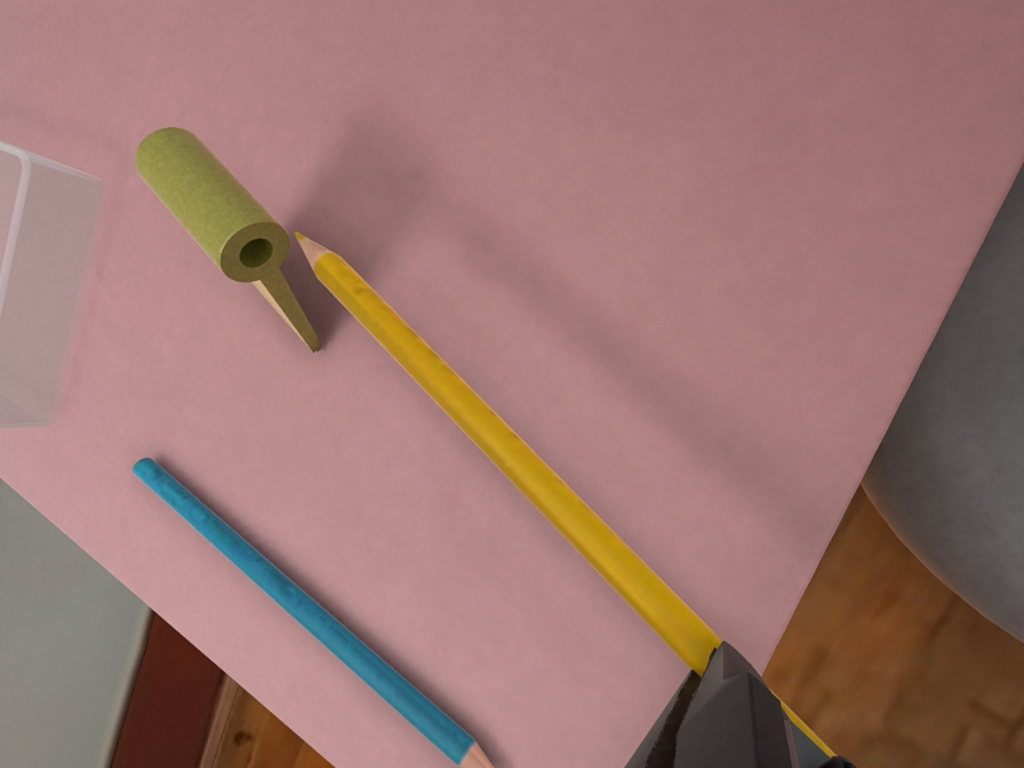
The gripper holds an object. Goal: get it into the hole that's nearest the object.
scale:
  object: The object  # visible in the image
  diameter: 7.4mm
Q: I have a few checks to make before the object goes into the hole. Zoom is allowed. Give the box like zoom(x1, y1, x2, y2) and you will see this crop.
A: zoom(200, 150, 380, 330)
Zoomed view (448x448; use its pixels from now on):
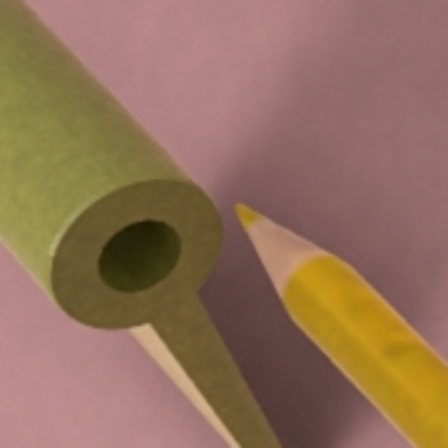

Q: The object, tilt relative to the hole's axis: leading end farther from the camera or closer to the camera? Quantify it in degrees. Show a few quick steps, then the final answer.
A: If it were straight, the object would be seen about 48° from end-on
It's seen about 48° from end-on
Its tail end leans 48 - 48 = 0°
Answer: 0 degrees

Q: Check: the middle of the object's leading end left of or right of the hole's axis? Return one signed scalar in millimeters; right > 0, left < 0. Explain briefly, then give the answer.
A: Leading end at [237, 206], hole at [140, 256]
Gap along the axis ≈ 0.3 mm
Pushed straight in, it lands at [235, 204]
Its miss has a component of 105.8 px right
Scale that way ≈ 10.47 px/mm
Offset = 105.8 / 10.47 = 10.1 mm
Answer: 10.1

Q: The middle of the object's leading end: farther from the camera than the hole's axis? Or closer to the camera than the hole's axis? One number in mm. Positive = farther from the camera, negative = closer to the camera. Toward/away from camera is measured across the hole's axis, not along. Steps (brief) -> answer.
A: Leading end at [237, 206], hole at [140, 256]
Gap along the axis ≈ 0.3 mm
Pushed straight in, it lands at [235, 204]
Its miss has a component of 20.0 px farther from the camera
Scale that way ≈ 7.64 px/mm
Offset = 20.0 / 7.64 = 2.6 mm
Answer: 2.6
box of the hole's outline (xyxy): [97, 219, 181, 292]
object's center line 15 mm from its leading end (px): [327, 298]
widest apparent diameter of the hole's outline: 90 px
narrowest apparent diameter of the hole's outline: 65 px
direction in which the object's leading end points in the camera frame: [-0.68, -0.66, 0.31]
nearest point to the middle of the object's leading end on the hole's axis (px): [142, 258]
